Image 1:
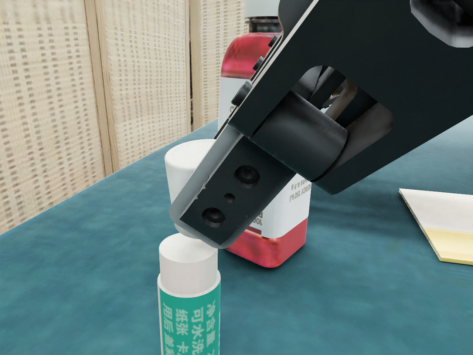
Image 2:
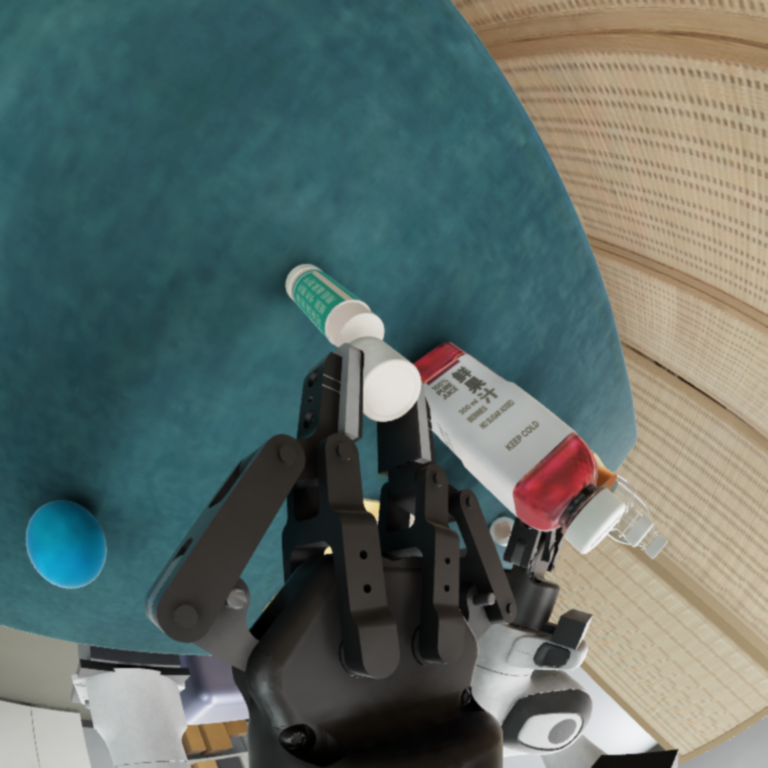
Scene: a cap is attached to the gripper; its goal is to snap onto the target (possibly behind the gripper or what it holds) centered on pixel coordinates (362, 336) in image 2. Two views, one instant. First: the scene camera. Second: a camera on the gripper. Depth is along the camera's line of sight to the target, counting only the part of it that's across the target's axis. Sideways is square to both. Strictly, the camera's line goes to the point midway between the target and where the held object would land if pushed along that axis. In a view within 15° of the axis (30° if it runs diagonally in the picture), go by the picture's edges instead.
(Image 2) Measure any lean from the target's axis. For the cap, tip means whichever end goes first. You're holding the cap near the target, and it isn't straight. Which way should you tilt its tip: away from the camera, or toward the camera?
toward

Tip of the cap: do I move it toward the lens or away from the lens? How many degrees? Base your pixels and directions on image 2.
Toward the lens, 7.5°

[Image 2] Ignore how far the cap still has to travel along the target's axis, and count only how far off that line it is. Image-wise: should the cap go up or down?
Up

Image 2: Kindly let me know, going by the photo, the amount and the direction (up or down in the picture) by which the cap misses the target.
Down, 8 mm
